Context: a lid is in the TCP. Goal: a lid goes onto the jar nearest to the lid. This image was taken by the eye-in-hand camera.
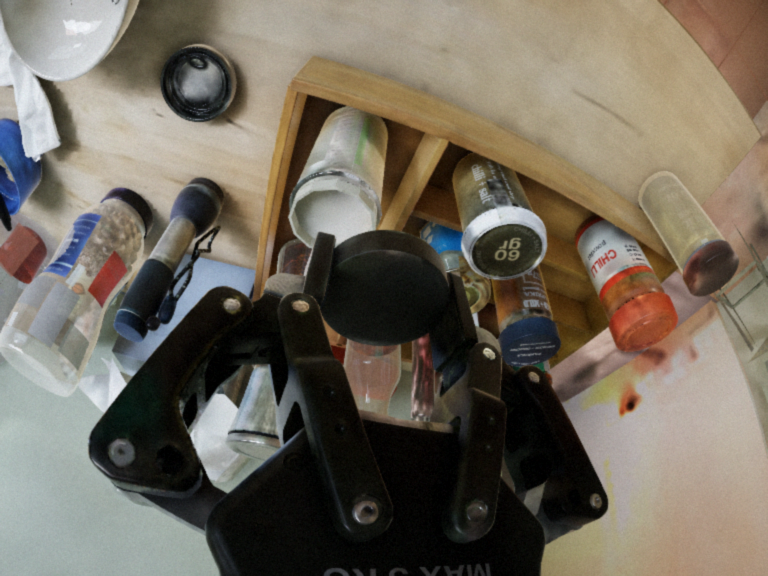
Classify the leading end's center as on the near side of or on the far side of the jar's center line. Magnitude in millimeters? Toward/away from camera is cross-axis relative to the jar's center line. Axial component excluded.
near side, 10.6 mm

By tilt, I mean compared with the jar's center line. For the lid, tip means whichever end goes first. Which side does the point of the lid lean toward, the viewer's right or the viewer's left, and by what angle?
The viewer's left, 2.8°

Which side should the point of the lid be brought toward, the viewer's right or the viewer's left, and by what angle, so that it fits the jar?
The viewer's right, 2.8°

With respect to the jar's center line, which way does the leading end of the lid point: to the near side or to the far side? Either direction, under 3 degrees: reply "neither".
far side

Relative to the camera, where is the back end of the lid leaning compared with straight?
Toward the camera

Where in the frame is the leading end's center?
(383, 283)

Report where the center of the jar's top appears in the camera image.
(331, 223)

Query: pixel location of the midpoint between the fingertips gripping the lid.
(384, 266)

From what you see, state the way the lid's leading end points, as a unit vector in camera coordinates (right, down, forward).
[-0.02, -0.67, 0.75]

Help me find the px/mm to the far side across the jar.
1.5

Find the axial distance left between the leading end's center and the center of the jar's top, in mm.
43.3 mm

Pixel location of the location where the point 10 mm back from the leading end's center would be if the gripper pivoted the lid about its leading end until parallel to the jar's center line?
(382, 303)

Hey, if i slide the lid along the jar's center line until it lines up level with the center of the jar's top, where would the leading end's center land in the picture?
(388, 215)
